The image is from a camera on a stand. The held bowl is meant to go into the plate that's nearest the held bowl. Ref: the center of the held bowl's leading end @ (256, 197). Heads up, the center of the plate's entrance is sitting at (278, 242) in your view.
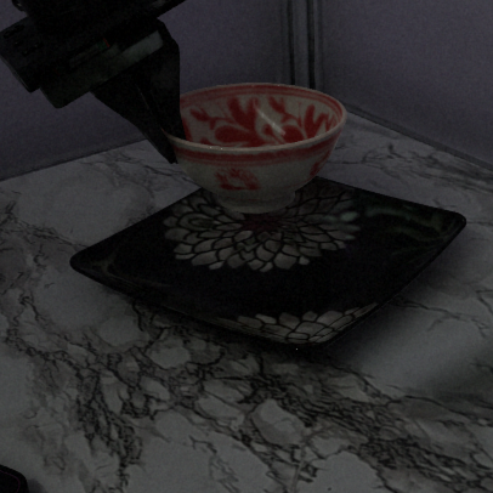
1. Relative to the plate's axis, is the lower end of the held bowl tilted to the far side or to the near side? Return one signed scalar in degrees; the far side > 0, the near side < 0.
-1
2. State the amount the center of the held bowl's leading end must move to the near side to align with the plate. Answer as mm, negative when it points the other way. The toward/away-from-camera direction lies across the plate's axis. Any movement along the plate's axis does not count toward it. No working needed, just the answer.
8.7
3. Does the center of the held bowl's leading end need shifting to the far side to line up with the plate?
no
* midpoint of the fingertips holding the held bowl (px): (176, 153)
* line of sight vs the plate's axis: 62°
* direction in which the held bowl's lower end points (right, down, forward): [-0.03, 0.86, 0.50]
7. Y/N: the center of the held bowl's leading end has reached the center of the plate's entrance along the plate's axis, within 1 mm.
no
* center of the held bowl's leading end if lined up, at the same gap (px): (276, 202)
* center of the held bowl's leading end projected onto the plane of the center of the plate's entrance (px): (259, 237)
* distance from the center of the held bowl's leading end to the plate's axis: 15.3 mm
